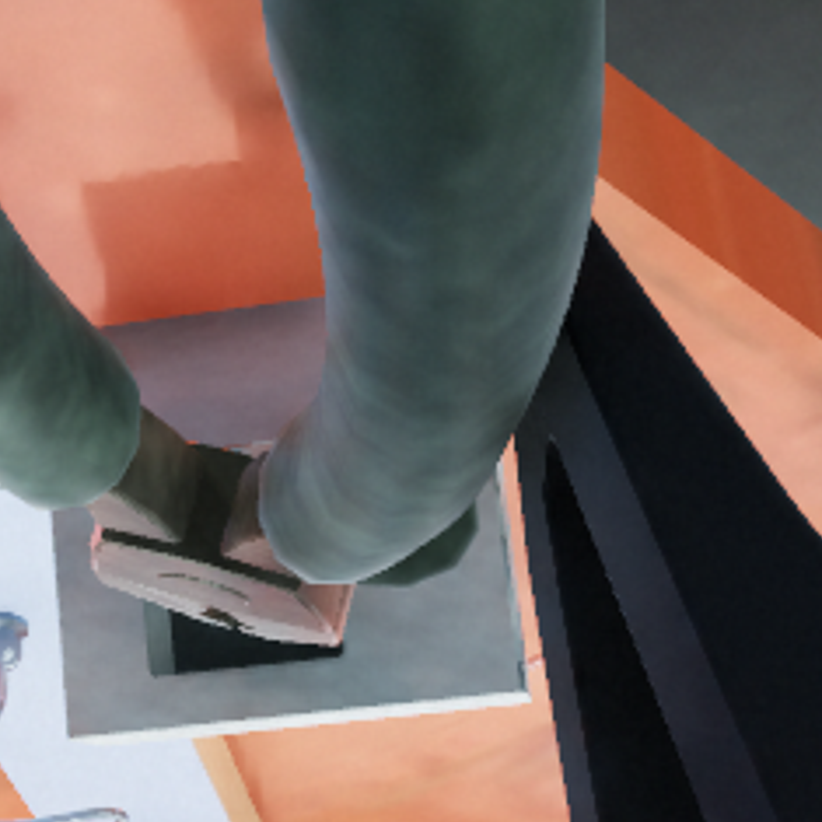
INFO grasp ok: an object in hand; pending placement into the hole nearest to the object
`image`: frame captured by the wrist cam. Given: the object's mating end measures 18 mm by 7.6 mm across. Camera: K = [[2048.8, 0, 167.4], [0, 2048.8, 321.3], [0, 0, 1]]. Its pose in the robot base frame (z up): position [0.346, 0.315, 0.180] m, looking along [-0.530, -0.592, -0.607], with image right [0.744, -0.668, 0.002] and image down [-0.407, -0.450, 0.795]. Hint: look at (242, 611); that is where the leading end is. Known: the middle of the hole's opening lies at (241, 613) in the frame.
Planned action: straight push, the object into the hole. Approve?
Not yet. Tilt the object's rear end 6.7° left and 3.9° down in the image, pivoting on its leading end. Turn it 20.7° counterclockwise, as seen from its rear end. Then slide it straight in.
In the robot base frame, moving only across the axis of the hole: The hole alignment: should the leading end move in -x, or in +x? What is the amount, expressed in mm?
0.4 mm -x
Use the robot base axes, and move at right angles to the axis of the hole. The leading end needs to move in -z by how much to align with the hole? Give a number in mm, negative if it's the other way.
-0.1
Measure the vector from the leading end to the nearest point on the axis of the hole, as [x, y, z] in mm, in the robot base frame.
[-0.4, 0.2, 0.1]
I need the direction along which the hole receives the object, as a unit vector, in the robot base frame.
[-0.45, -0.80, -0.40]
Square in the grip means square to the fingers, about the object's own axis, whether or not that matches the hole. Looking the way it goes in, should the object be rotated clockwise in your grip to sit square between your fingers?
No
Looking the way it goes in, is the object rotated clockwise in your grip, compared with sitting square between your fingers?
Yes
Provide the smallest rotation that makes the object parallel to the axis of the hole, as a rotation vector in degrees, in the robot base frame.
[2, -4, 6]
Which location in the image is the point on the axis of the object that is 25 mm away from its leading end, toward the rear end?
(231, 570)
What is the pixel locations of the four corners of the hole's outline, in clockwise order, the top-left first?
(140, 572), (333, 549), (345, 656), (149, 677)
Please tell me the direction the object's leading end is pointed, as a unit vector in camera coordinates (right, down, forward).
[0.08, 0.30, 0.95]
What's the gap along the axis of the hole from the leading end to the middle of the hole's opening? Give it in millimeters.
Unclear from nearly end-on: probably 0 to 18 mm. A side view would help.
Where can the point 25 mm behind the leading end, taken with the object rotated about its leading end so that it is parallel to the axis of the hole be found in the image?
(202, 588)
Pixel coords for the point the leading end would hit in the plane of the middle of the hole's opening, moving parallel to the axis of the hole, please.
(244, 612)
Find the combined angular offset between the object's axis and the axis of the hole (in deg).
7.8
